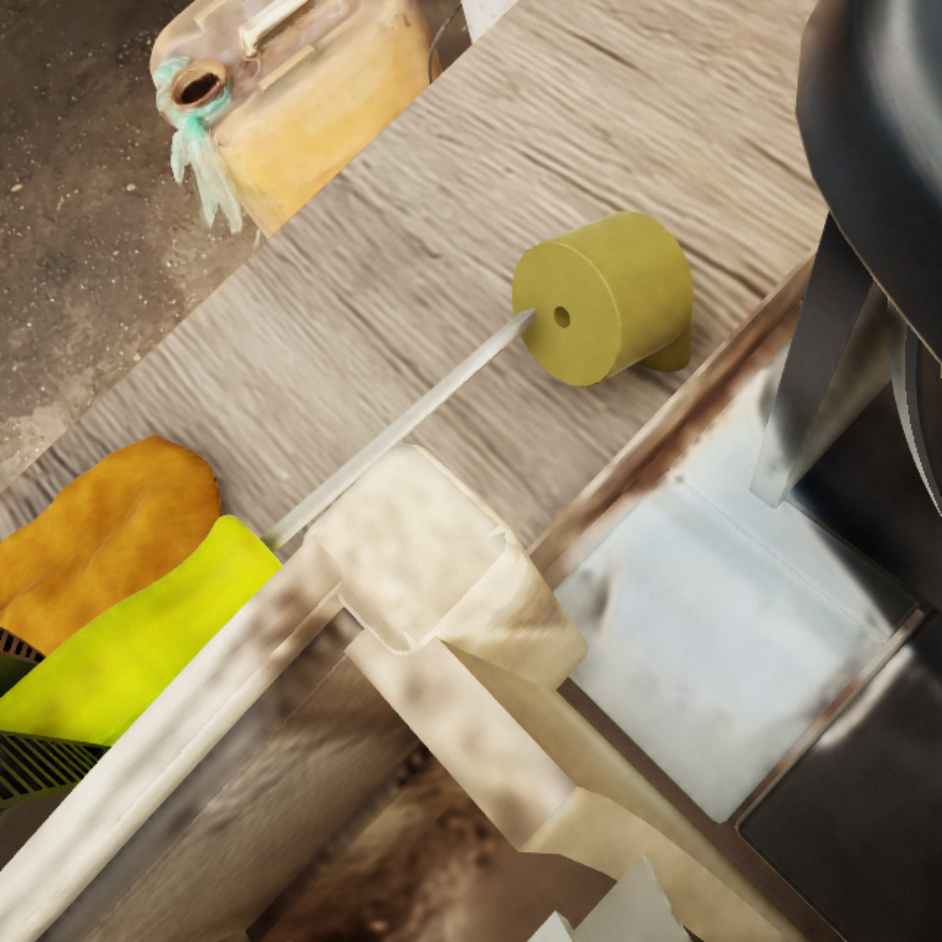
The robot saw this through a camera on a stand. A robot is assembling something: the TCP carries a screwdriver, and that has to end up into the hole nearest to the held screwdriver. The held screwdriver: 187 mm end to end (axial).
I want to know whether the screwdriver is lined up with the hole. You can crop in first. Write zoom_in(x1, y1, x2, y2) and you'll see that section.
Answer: zoom_in(430, 250, 600, 420)
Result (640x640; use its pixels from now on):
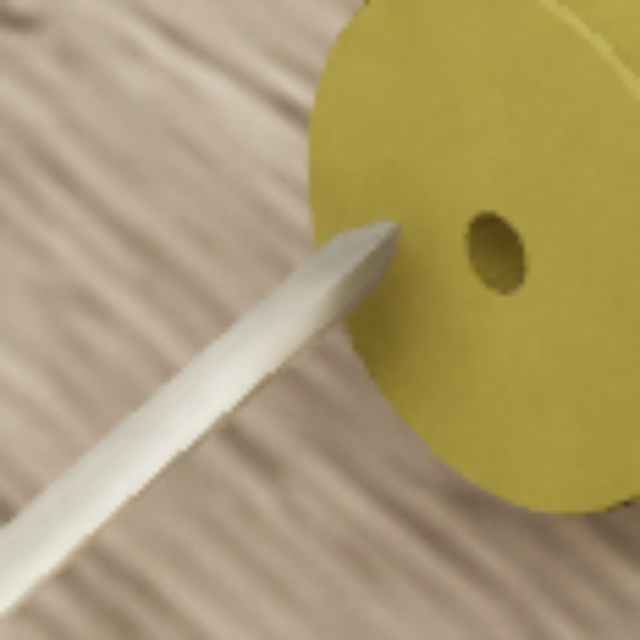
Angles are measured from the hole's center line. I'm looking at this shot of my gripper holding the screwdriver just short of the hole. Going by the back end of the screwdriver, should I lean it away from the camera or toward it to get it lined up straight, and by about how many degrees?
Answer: Toward the camera, 9°
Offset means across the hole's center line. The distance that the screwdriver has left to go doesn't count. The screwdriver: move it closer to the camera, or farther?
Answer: Closer
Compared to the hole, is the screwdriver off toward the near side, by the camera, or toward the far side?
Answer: Toward the far side, 8 mm.
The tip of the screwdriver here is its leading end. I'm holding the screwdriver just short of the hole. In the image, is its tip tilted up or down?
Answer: Up
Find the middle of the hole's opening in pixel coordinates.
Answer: x=496, y=253
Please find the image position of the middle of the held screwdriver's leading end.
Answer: x=396, y=227
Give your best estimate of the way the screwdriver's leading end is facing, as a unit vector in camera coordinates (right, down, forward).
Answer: [0.70, -0.65, 0.31]
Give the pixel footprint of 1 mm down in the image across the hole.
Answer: 13.9
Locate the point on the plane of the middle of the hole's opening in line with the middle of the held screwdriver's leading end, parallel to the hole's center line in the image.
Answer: x=407, y=222
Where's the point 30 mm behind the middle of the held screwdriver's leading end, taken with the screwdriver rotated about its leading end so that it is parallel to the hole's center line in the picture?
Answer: x=89, y=370
